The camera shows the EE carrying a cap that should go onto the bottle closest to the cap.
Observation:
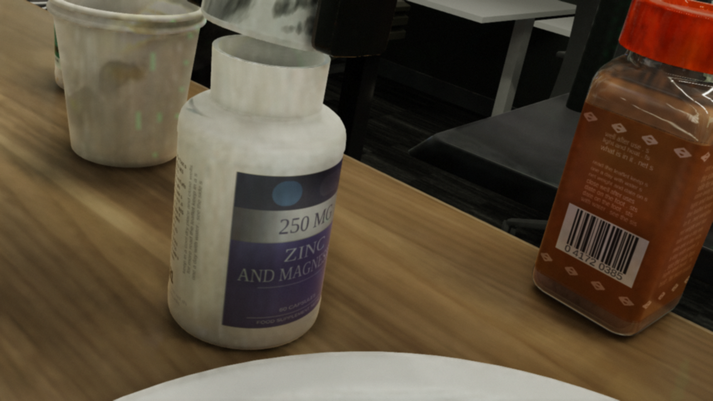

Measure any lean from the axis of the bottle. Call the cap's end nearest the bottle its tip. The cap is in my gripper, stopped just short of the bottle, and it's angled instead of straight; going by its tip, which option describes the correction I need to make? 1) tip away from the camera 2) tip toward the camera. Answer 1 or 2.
1
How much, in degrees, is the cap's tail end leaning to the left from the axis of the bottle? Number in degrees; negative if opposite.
-7
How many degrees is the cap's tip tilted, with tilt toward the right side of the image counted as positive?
-7°
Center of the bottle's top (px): (272, 50)
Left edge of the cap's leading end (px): (199, 15)
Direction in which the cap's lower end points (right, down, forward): [-0.26, 0.92, 0.30]
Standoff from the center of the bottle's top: 4.1 mm
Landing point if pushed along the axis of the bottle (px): (272, 49)
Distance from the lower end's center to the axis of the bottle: 0.3 mm
